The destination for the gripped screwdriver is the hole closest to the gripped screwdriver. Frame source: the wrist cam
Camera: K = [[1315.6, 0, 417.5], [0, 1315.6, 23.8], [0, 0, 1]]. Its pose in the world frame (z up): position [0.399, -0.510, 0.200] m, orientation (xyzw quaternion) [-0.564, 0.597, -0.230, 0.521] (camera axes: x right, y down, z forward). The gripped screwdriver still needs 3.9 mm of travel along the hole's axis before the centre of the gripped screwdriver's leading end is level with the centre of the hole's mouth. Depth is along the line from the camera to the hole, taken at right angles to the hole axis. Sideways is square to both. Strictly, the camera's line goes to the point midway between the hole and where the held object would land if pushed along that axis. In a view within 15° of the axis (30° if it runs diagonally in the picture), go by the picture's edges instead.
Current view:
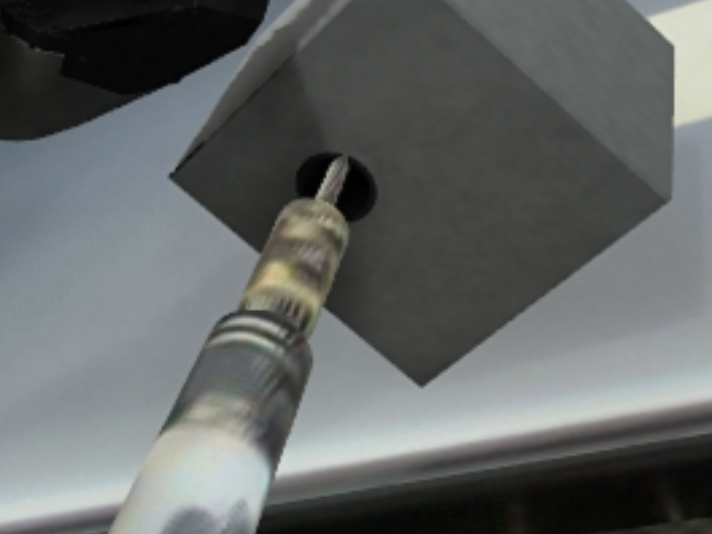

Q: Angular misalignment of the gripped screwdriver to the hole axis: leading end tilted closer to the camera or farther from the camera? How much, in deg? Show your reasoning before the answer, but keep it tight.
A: Leading end at [345, 153]
50 mm back along its center line: [245, 386]
If it were straight, that would be at [246, 379]
The difference has a component of 7.6 px farther from the camera
At about 6.39 px/mm, that's 7.6 / 6.39 = 1.2 mm
Its back end leans asin(1.2 / 50) = 1° that way, so its leading end points closer to the camera
Answer: 1 deg closer
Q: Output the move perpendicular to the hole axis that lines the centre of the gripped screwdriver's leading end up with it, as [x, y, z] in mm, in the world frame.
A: [0.0, 5.8, -7.3]
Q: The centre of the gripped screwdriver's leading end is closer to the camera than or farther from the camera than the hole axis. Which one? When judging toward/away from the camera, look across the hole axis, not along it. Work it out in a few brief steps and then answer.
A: Leading end at [345, 153], hole at [336, 188]
Gap along the axis ≈ 3.9 mm
Pushed straight in, it lands at [351, 140]
Its miss has a component of 50.1 px closer to the camera
Scale that way ≈ 5.38 px/mm
Offset = 50.1 / 5.38 = 9.3 mm
Answer: closer
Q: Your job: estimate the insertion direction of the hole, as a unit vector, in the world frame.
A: [1.00, 0.00, 0.00]
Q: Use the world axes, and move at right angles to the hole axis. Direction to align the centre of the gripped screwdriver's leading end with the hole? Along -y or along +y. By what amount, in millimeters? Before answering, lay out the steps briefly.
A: Move right ≈ 0.8 mm, along [0.00, -0.73, -0.68]
Move farther from the camera ≈ 9.3 mm, along [0.00, 0.68, -0.73]
y: 0.8 × -0.73 + 9.3 × 0.68 = 5.7 mm
Answer: 5.7 mm +y
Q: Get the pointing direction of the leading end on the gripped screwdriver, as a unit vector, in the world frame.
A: [1.00, -0.01, 0.02]
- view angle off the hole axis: 36 deg
